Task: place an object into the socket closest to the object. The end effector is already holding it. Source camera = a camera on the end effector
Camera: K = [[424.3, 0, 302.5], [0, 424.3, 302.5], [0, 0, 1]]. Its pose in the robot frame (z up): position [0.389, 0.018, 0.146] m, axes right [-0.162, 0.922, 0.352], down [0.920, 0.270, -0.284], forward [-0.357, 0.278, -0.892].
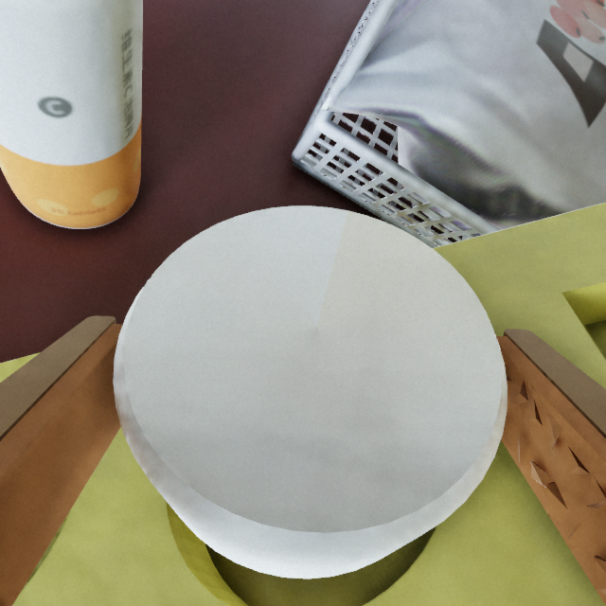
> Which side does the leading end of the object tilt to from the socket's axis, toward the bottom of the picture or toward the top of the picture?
up
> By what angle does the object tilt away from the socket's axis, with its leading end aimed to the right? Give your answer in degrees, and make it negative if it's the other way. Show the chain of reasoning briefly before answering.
Leading end at (304, 402)
20 mm back along its center line: (314, 340)
If it were straight, that would be at (262, 337)
The difference has a component of 50.0 px to the right
At about 7.06 px/mm, that's 50.0 / 7.06 = 7.1 mm
Its back end leans asin(7.1 / 20) = 21° that way, so its leading end points to the left
Answer: -21
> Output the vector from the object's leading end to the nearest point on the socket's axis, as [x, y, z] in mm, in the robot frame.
[2.7, -3.7, -2.3]
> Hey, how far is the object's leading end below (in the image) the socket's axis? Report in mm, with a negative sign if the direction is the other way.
-1.6
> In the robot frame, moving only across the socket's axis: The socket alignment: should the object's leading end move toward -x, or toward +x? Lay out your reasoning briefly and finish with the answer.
Move to the right ≈ -4.9 mm, along [-0.25, 0.77, 0.59]
Move toward the bottom of the picture ≈ 1.6 mm, along [0.93, 0.03, 0.36]
x: -4.9 × -0.25 + 1.6 × 0.93 = 2.7 mm
Answer: +x
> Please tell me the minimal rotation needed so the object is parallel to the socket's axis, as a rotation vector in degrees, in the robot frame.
[20, -2, 6]
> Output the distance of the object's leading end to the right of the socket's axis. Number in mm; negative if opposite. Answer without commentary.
4.9
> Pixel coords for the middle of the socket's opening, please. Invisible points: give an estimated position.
(297, 441)
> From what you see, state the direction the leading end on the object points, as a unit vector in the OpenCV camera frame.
[-0.07, 0.60, 0.79]
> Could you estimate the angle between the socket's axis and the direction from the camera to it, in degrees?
28
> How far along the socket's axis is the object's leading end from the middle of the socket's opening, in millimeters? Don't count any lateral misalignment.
12.3 mm
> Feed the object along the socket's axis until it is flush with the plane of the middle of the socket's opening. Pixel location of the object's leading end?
(322, 430)
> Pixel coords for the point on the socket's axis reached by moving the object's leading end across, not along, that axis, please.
(276, 414)
